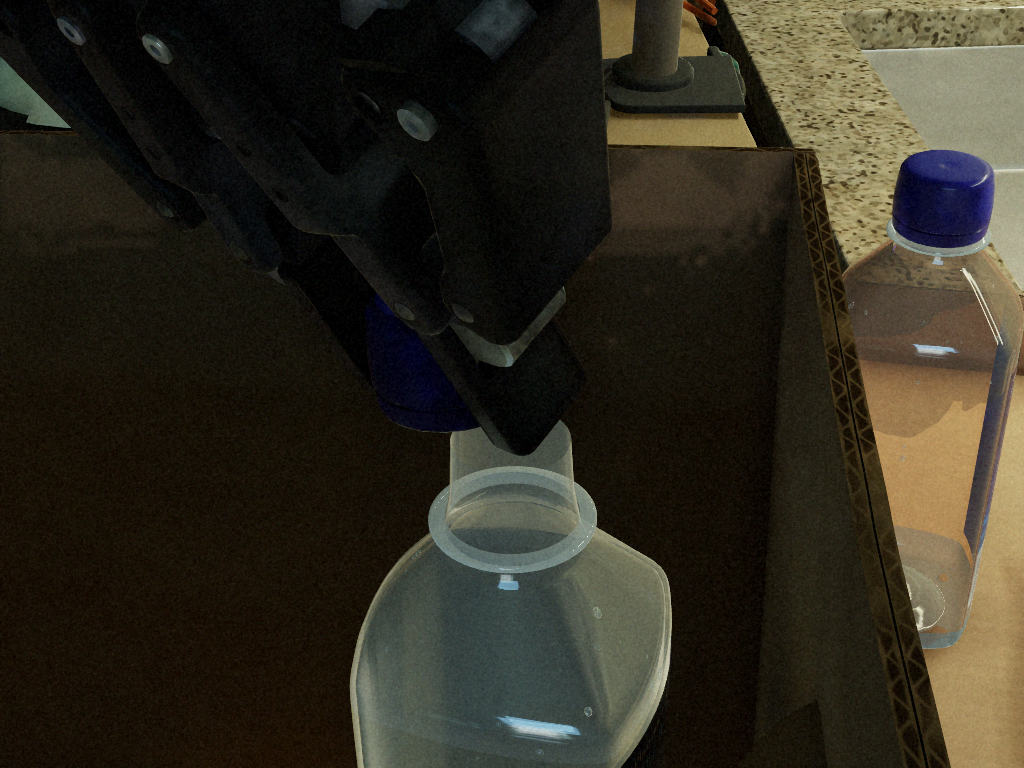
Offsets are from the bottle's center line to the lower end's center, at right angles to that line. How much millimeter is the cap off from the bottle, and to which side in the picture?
10.0 mm to the left
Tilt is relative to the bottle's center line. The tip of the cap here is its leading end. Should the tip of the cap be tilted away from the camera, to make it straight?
Yes
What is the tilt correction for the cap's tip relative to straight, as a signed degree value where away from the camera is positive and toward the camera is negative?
+4°
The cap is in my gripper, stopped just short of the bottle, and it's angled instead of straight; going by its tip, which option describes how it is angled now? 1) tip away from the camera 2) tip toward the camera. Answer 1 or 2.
2
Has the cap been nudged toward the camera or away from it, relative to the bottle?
Away from it
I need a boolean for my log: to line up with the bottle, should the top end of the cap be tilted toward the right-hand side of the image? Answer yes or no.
yes
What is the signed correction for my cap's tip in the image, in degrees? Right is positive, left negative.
-5°
